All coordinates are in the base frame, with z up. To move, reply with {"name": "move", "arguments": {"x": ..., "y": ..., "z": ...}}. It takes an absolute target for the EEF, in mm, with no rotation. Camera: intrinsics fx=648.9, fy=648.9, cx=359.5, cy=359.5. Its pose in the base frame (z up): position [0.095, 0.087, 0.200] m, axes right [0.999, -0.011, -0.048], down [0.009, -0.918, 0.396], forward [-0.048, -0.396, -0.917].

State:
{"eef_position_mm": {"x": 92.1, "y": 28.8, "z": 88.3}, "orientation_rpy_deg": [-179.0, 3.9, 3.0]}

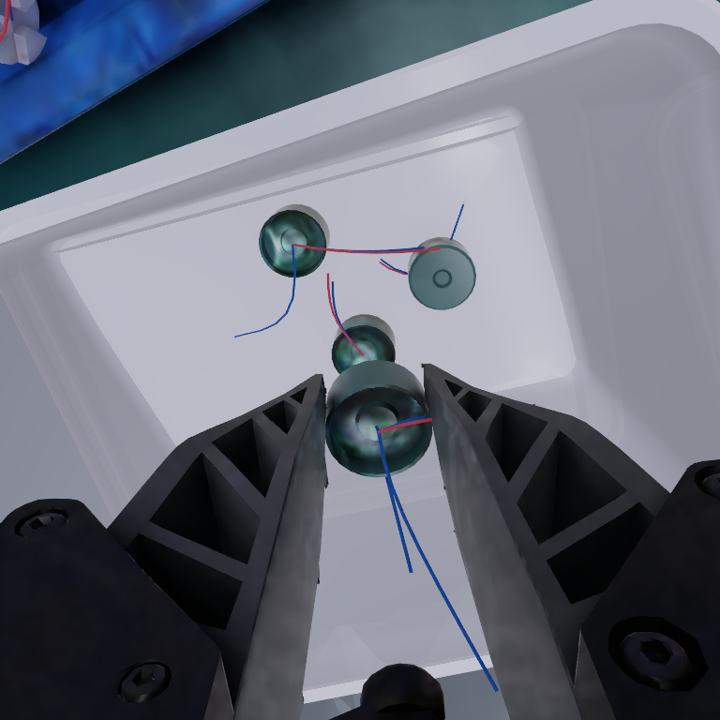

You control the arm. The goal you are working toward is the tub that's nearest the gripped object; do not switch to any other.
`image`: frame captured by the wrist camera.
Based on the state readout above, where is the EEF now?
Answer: {"x": 92.1, "y": 28.8, "z": 88.3}
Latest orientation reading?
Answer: [-179.0, 3.9, 3.0]
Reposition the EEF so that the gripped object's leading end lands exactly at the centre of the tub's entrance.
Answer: {"name": "move", "arguments": {"x": 76.8, "y": 18.7, "z": 87.1}}
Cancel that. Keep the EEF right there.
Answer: {"name": "move", "arguments": {"x": 92.1, "y": 28.8, "z": 88.3}}
